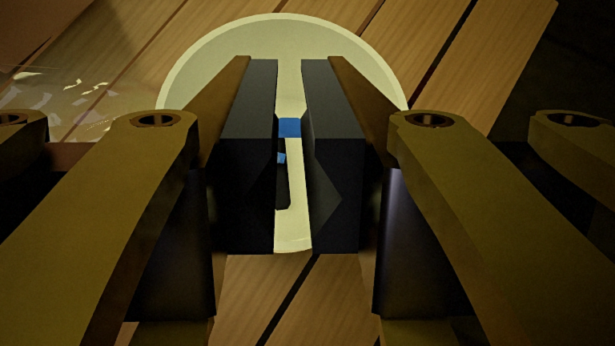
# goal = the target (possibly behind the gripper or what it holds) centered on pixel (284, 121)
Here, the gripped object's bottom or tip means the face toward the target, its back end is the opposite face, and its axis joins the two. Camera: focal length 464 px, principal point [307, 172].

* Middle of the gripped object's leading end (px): [289, 129]
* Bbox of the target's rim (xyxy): [161, 19, 402, 240]
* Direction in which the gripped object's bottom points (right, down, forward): [-0.05, 0.20, 0.98]
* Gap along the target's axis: 31.0 mm
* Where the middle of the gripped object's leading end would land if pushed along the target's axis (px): [286, 163]

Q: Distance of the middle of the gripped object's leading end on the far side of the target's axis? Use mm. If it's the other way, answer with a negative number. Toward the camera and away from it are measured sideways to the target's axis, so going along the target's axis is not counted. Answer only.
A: -16.5

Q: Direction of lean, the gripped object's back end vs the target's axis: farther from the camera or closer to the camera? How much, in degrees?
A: 7° closer

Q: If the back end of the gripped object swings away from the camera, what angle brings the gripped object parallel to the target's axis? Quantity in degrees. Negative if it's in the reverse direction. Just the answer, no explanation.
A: 7

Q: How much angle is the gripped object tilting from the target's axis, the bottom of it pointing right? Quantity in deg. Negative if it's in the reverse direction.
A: 1
